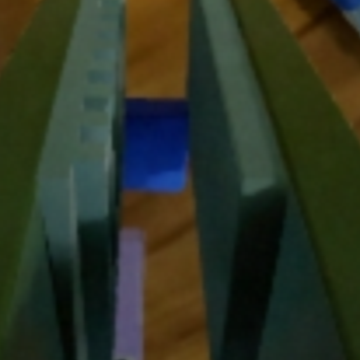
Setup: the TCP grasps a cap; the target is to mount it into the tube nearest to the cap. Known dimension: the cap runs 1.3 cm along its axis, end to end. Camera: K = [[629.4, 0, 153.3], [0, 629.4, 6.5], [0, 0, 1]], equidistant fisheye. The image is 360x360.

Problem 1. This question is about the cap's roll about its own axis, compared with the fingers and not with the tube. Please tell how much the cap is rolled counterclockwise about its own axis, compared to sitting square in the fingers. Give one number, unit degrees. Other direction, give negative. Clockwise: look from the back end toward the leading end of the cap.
-2
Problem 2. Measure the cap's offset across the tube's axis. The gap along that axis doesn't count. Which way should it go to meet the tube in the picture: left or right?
Left
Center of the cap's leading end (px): (151, 183)
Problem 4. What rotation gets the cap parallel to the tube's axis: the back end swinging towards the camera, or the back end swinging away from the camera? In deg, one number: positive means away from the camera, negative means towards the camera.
15
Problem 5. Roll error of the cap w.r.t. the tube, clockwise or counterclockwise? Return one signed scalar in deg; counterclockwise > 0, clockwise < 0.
-3
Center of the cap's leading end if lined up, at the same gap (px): (108, 172)
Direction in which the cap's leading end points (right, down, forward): [-0.02, 0.93, 0.36]
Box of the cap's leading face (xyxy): [117, 175, 185, 192]
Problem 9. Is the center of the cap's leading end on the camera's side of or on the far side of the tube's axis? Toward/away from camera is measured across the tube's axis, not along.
Camera's side
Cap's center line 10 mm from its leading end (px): (152, 123)
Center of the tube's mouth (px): (109, 235)
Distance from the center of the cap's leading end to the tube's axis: 7.5 mm
